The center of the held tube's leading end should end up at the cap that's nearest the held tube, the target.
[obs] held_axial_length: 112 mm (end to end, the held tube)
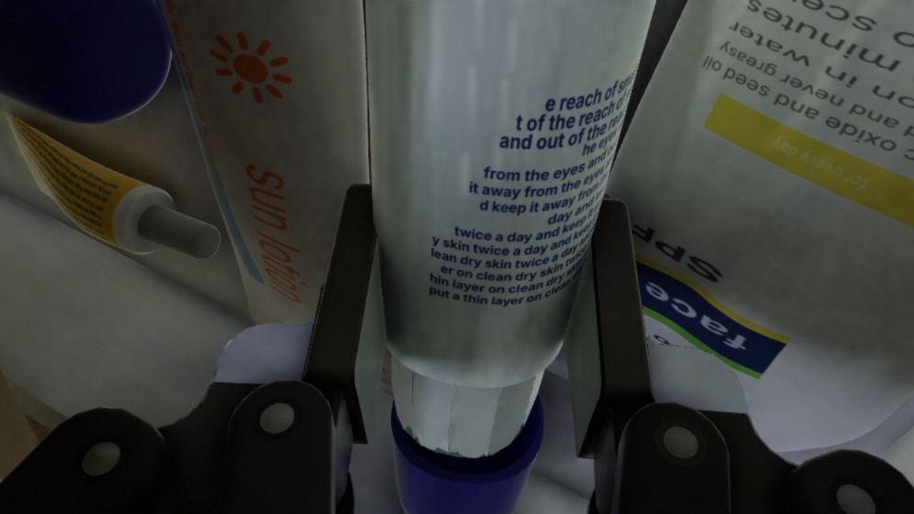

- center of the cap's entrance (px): [468, 410]
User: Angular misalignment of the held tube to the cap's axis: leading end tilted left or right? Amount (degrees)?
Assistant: 1° right
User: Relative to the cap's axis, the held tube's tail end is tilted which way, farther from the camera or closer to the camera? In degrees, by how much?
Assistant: 6° closer
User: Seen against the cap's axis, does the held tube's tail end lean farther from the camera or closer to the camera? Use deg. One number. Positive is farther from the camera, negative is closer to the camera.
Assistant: -6
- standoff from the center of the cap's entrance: 0.0081 m
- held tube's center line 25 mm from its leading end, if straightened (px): [475, 312]
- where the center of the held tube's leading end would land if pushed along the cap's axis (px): [460, 416]
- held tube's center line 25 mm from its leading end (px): [472, 321]
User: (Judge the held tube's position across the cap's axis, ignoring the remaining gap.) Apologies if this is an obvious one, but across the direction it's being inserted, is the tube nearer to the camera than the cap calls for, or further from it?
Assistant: nearer
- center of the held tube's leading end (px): [463, 393]
